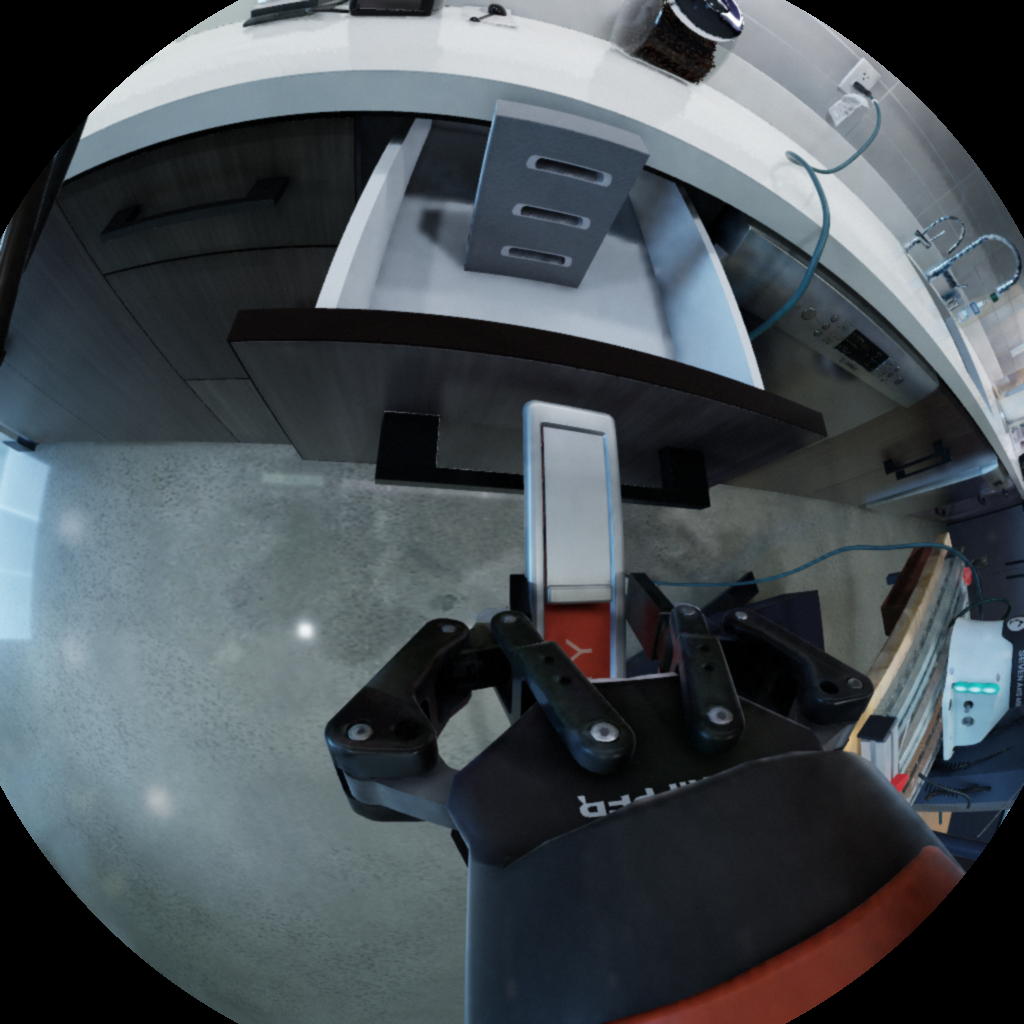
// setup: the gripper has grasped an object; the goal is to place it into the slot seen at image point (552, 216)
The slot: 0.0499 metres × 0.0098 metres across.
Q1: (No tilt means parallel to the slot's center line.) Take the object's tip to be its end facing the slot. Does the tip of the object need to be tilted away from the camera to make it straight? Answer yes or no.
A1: yes

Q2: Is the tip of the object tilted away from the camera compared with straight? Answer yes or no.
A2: no

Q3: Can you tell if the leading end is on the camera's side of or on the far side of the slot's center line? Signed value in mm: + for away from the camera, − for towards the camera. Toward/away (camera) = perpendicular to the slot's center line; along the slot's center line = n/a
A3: -23.9

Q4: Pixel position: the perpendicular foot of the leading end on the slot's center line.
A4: [570, 428]

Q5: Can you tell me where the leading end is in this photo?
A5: [570, 407]

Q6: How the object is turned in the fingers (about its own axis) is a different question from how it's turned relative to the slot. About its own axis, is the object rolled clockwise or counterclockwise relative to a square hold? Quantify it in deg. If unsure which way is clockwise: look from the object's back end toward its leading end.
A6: clockwise, 17 deg

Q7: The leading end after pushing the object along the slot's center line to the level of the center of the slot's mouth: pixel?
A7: [549, 191]

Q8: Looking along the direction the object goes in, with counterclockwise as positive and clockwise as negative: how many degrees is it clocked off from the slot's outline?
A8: -7°

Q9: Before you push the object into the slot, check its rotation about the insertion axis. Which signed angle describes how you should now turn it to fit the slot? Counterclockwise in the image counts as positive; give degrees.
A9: +7°

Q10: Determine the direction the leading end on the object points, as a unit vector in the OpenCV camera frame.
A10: [0.00, -0.98, 0.20]

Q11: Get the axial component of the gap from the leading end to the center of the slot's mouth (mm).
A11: 187.3 mm
